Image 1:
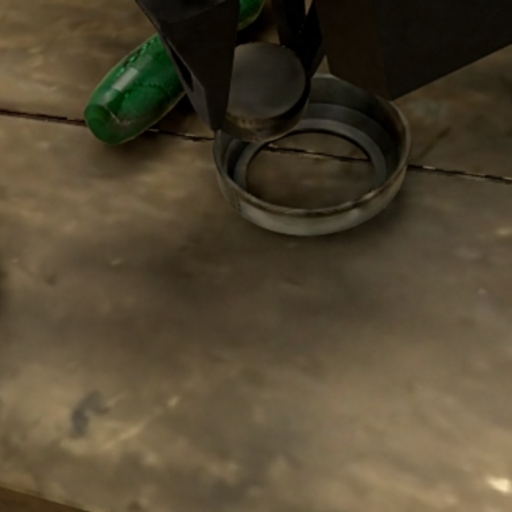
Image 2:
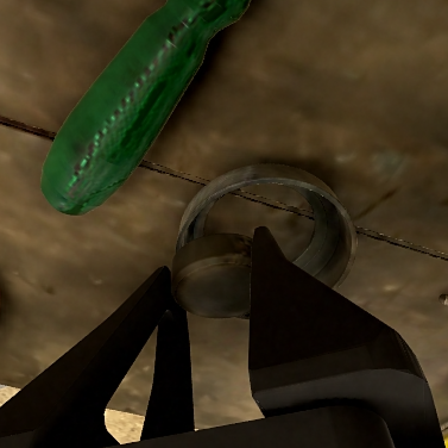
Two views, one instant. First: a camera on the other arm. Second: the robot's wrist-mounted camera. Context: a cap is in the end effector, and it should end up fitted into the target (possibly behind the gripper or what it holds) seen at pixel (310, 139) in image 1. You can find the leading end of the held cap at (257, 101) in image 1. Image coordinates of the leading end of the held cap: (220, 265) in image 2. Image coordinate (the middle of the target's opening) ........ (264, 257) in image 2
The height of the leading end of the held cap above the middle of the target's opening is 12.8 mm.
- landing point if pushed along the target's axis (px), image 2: (218, 241)
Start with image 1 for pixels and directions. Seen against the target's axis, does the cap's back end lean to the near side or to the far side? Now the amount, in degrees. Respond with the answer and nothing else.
near side, 12.5°
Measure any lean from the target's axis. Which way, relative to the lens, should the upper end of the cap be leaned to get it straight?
Away from the lens
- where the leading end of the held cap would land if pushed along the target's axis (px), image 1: (257, 130)
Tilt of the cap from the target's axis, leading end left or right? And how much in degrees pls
left, 4.2°
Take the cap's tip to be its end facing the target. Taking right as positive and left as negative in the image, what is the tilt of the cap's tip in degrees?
-4.2°
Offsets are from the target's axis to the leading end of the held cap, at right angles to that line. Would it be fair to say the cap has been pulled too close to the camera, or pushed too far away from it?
pushed
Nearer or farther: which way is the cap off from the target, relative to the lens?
Farther
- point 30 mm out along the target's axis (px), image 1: (313, 67)
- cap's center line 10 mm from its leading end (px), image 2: (223, 291)
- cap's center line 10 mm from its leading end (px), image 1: (258, 82)
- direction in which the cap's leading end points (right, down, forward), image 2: [-0.02, -0.72, 0.69]
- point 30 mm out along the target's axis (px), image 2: (278, 321)
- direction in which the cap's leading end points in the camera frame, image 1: [0.15, 0.33, 0.93]
